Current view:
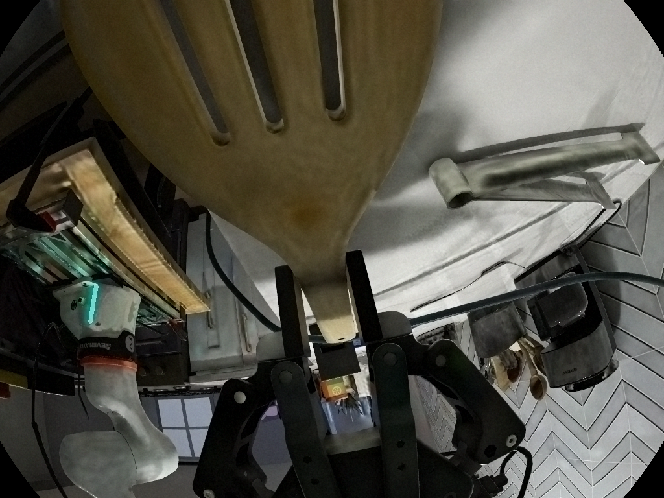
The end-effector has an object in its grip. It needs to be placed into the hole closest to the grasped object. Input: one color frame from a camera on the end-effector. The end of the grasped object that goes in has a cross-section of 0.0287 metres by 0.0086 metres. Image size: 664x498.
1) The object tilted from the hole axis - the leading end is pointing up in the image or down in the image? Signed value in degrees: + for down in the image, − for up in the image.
1
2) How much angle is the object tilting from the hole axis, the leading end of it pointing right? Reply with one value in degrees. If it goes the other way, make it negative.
4
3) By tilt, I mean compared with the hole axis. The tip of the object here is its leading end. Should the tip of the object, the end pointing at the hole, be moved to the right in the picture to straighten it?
No
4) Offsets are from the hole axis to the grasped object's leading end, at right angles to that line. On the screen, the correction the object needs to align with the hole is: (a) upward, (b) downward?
(b) downward
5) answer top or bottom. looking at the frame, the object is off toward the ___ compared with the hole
top
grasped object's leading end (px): [341, 338]
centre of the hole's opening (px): [332, 346]
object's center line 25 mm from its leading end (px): [339, 333]
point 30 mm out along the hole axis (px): [332, 343]
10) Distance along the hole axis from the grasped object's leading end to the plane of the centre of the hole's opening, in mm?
Can't tell exactly when looking along the axis: about 25 to 57 mm. A side view would settle it.
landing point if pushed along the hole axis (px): [340, 344]
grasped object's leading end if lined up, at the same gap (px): [332, 341]
